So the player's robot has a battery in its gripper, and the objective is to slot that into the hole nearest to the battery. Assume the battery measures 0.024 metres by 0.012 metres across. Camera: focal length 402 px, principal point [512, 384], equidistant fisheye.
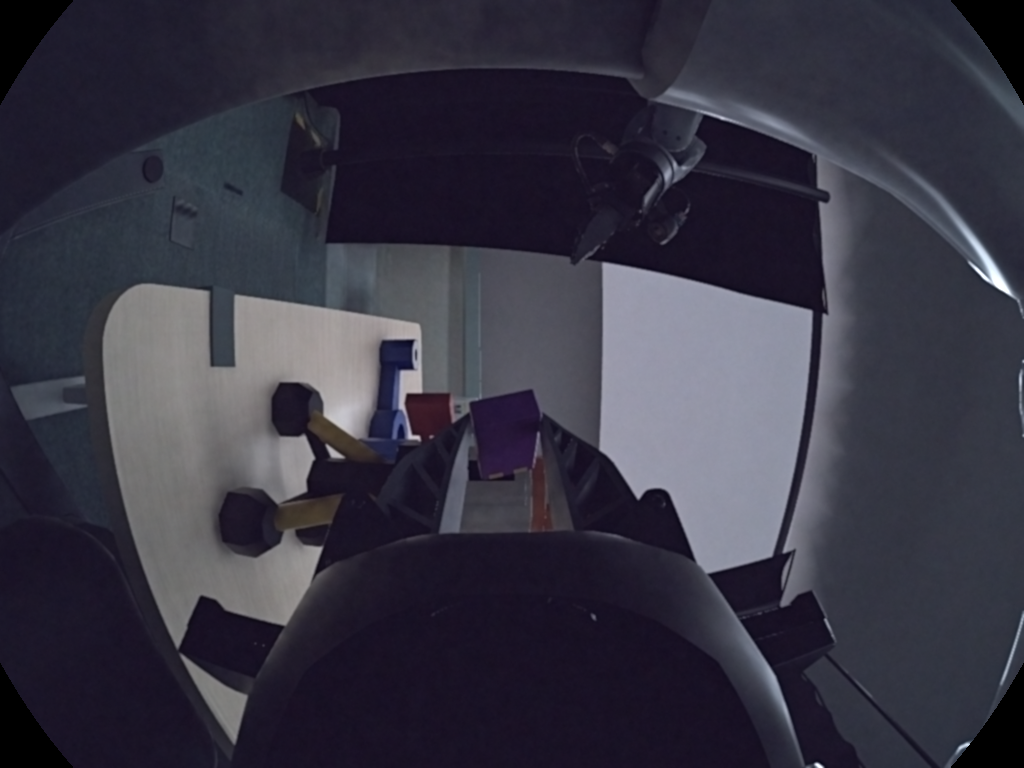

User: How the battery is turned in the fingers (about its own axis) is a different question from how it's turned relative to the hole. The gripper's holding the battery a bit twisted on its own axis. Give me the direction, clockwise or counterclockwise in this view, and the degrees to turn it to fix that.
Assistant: Clockwise, 14°
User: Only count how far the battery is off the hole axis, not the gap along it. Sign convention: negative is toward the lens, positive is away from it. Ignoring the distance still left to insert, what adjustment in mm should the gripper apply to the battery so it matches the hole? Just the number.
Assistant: 11.8
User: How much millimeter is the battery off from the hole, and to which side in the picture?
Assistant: 7.4 mm to the right
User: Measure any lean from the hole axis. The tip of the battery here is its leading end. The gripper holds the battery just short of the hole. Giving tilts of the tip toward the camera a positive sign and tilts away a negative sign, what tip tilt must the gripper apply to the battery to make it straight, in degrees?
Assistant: +12°
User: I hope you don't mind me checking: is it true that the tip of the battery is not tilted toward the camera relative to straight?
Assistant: Yes
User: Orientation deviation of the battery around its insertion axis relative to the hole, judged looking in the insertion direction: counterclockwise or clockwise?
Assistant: counterclockwise
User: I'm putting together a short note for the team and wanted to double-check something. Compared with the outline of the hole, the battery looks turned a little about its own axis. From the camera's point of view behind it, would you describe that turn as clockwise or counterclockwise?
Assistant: Counterclockwise
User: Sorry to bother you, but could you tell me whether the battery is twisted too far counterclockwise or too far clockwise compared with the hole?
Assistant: Counterclockwise
